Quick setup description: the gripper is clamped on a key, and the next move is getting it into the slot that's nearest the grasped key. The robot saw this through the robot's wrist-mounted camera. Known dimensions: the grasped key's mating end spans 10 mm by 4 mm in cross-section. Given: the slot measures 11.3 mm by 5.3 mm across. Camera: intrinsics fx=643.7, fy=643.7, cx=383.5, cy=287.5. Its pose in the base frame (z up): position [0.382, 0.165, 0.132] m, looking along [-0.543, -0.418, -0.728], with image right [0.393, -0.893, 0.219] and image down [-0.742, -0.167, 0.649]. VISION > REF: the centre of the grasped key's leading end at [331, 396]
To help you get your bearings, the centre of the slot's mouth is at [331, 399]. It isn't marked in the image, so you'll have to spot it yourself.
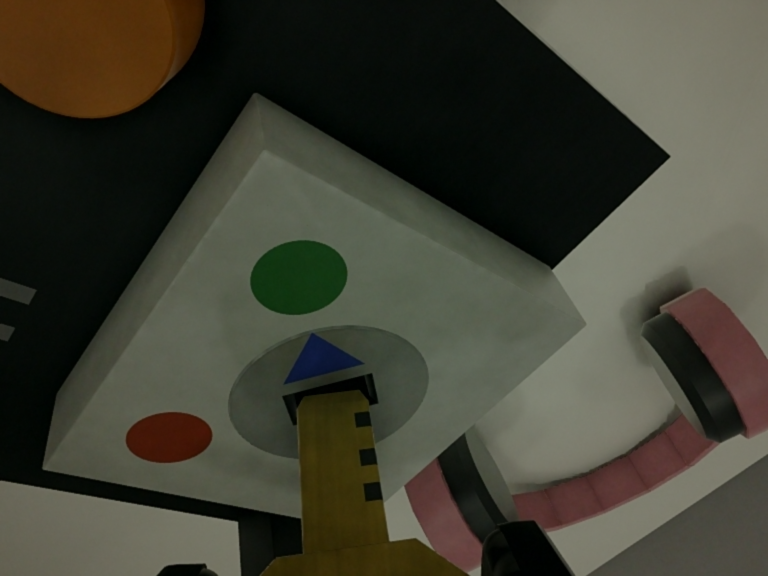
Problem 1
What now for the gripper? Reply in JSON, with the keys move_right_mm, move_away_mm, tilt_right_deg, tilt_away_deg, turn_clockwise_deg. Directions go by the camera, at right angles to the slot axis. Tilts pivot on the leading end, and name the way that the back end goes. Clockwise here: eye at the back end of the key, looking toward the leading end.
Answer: {"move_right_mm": -0.1, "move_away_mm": 2.6, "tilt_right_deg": 5, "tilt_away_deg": 1, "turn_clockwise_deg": -6}
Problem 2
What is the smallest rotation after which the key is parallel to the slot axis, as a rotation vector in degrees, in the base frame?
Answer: [5, 1, 0]
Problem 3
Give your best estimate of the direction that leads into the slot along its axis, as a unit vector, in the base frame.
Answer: [0.00, 0.00, -1.00]
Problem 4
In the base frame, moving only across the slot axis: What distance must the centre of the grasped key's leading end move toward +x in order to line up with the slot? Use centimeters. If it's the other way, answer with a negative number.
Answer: -0.23
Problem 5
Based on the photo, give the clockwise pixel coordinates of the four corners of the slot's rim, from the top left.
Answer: [287, 397], [368, 376], [374, 401], [296, 422]
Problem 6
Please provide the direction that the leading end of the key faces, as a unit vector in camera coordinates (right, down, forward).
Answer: [-0.14, -0.65, 0.75]
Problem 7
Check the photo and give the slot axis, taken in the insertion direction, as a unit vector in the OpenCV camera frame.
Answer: [-0.22, -0.65, 0.73]
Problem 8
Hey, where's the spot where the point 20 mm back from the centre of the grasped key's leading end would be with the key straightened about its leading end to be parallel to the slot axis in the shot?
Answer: [358, 523]
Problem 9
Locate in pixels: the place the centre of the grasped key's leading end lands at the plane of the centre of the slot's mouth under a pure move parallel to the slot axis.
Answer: [330, 388]
